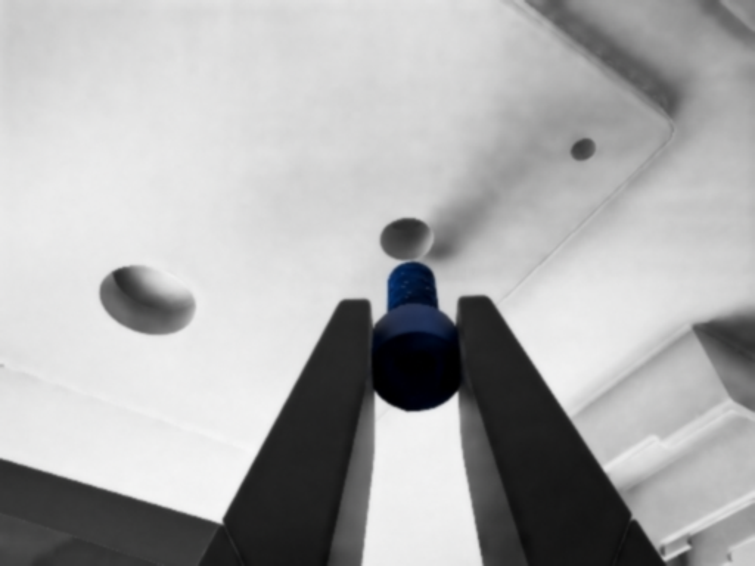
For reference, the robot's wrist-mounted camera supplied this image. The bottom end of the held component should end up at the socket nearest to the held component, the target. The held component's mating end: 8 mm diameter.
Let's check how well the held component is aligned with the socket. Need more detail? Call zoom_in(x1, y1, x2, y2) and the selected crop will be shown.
zoom_in(300, 150, 600, 450)
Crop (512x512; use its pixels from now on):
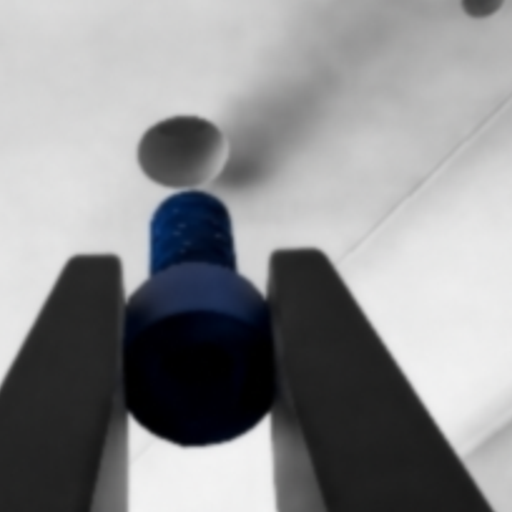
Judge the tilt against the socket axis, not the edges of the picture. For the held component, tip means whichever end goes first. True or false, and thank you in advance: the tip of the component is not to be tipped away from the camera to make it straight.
True
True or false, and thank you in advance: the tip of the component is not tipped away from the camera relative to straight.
False
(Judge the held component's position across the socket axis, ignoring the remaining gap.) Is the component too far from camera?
Yes
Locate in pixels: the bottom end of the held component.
(190, 225)
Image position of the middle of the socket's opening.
(183, 153)
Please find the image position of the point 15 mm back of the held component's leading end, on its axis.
(194, 298)
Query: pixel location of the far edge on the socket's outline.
(185, 188)
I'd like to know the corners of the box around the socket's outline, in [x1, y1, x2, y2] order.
[138, 117, 226, 188]
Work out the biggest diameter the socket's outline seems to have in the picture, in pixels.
88
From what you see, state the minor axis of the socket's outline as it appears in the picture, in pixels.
71
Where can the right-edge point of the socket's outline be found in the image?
(227, 150)
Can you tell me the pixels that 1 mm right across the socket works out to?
9.9
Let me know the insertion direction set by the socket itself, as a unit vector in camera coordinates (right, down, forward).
[-0.01, -0.65, 0.76]
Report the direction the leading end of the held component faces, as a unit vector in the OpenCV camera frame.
[0.03, -0.43, 0.90]
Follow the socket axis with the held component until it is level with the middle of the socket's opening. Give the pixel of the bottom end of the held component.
(188, 191)
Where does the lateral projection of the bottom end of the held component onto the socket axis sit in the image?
(185, 186)
